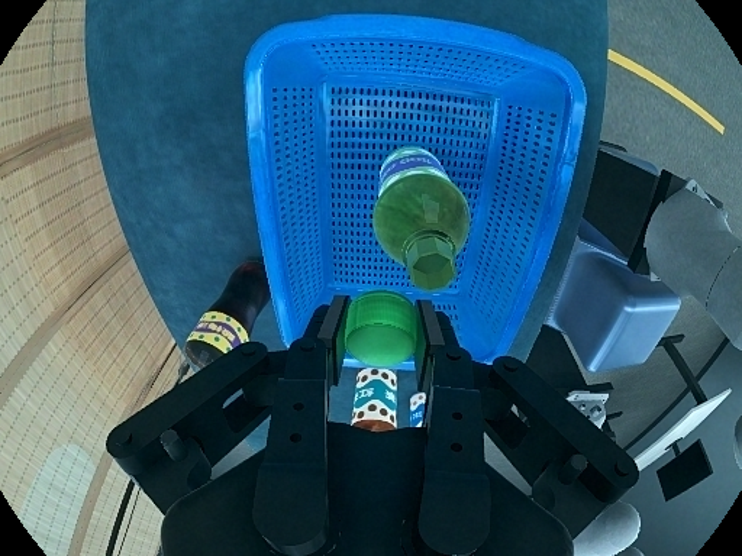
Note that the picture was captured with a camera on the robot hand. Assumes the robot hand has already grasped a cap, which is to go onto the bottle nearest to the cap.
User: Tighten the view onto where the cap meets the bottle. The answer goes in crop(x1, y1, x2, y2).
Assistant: crop(270, 200, 510, 440)
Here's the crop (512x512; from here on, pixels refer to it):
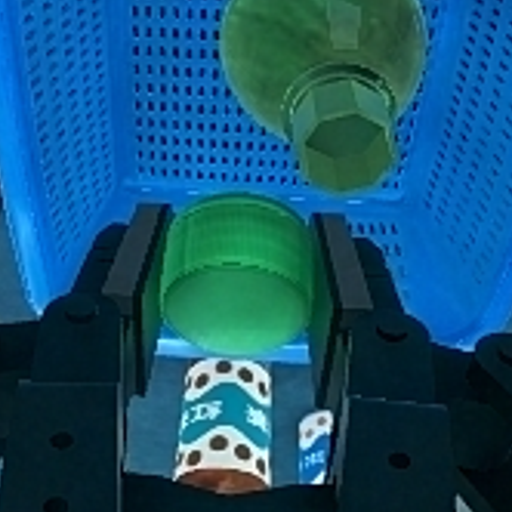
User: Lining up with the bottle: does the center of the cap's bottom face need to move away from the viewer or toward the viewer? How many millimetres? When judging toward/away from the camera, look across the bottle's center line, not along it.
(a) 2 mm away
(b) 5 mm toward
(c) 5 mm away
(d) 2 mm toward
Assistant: b
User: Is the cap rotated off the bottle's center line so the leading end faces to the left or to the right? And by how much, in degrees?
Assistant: 1 deg right
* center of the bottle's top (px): (347, 154)
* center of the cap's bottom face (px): (239, 246)
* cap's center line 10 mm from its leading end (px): (237, 282)
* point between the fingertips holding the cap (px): (238, 262)
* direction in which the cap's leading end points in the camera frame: [0.07, -0.62, 0.78]
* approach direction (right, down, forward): [0.06, -0.57, 0.82]
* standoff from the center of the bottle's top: 24 mm
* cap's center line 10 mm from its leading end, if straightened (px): (237, 280)
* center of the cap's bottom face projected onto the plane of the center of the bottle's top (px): (242, 179)
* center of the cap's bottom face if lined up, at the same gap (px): (359, 220)
